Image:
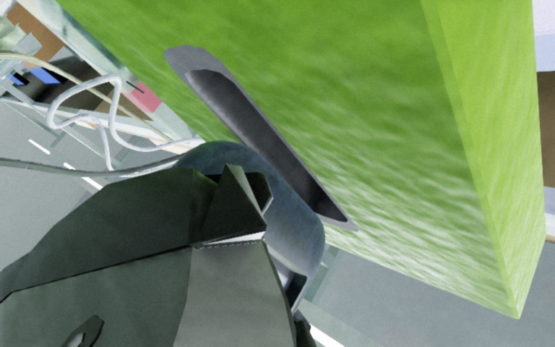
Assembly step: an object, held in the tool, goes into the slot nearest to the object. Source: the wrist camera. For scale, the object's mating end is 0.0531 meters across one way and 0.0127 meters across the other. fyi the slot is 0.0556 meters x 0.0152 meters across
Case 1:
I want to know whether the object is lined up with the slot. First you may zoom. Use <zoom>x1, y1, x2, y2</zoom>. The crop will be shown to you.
<zoom>110, 0, 430, 320</zoom>
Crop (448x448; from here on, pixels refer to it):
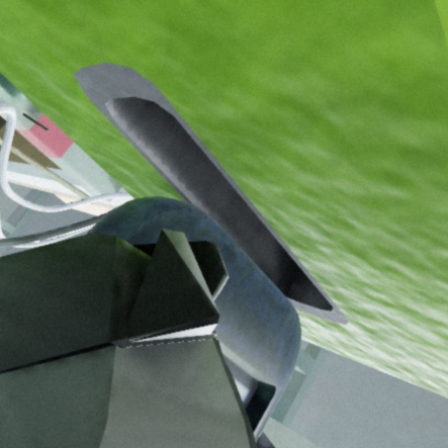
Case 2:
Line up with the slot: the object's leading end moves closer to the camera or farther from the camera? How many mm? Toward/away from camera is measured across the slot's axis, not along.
closer, 12.4 mm
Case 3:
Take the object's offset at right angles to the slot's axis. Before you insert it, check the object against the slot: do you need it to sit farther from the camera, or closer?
Closer
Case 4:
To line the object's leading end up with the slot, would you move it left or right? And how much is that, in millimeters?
left, 3.9 mm
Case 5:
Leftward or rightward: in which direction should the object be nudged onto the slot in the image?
Leftward
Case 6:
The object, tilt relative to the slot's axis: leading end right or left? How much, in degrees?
0°
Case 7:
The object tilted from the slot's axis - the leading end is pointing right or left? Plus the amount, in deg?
0°
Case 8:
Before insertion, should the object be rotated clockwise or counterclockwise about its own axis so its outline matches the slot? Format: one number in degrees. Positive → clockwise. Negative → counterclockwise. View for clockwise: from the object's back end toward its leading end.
-1
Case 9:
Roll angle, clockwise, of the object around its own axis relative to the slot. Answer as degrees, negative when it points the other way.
1
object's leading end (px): (242, 257)
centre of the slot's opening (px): (236, 224)
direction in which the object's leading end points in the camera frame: [0.52, -0.81, 0.29]
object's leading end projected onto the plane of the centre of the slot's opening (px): (244, 254)
